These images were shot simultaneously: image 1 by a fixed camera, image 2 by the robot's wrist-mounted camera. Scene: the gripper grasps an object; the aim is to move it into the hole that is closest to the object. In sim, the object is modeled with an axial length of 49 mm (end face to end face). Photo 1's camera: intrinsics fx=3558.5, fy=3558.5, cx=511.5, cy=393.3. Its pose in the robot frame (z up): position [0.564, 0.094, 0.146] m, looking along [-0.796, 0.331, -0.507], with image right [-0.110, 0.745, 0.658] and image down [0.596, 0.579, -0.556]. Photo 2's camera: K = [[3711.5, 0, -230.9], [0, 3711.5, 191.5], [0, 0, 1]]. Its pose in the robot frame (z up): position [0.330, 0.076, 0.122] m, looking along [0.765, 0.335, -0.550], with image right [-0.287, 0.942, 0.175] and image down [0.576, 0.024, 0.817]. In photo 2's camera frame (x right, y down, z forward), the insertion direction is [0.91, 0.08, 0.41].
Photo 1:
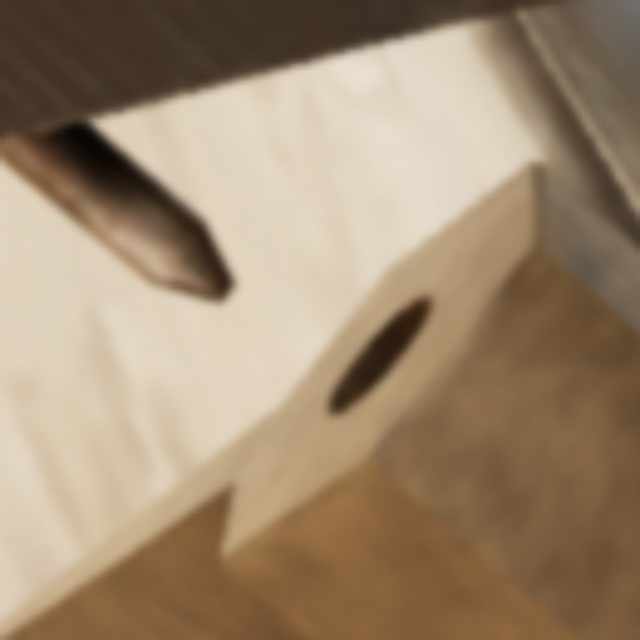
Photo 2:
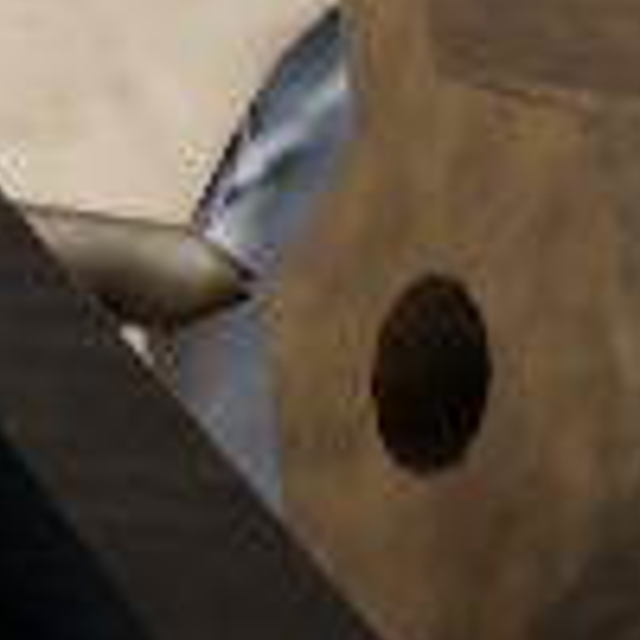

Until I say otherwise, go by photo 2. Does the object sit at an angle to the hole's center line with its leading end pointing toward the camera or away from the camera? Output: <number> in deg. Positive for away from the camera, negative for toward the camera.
-0.2

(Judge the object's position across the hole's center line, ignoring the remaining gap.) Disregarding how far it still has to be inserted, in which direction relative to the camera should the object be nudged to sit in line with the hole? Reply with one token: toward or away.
toward

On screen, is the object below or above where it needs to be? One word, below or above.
above

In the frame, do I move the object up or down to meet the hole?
down
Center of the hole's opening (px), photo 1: (379, 355)
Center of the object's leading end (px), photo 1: (228, 294)
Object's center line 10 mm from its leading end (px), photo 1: (63, 158)
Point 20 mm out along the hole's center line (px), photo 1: (55, 77)
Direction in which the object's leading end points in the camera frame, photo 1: [0.75, 0.63, 0.22]
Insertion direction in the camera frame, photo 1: [0.73, 0.64, 0.25]
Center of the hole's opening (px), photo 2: (429, 375)
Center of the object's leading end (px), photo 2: (246, 285)
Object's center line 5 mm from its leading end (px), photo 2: (125, 270)
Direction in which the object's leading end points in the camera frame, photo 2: [0.91, 0.12, 0.40]
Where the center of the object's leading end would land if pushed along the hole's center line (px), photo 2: (411, 299)
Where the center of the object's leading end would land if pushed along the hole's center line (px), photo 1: (338, 388)

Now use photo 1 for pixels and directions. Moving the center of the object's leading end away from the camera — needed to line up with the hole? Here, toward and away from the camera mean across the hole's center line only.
No

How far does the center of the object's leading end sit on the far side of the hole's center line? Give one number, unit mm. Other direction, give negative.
2.0
